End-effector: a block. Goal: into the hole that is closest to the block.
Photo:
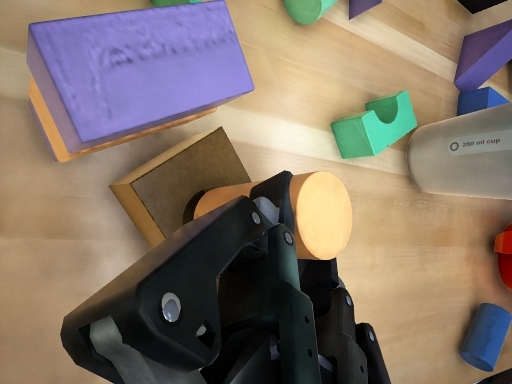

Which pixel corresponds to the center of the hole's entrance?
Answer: (213, 219)
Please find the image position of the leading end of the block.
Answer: (221, 220)
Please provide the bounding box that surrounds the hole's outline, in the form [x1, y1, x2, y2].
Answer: [182, 187, 241, 252]
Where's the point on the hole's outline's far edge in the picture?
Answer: (241, 222)
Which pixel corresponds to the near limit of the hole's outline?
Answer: (182, 216)
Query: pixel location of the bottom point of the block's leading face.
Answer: (219, 254)
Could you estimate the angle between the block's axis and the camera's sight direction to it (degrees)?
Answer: 36°
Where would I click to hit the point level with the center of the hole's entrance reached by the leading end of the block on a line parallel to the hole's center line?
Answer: (214, 219)
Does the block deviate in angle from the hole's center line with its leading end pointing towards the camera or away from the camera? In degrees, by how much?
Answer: Towards, 7°
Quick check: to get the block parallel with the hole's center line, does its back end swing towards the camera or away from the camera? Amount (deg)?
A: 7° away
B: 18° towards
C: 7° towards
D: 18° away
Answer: C
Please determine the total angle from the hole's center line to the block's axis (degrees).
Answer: 9°
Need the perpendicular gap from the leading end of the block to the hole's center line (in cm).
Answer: 0.05 cm
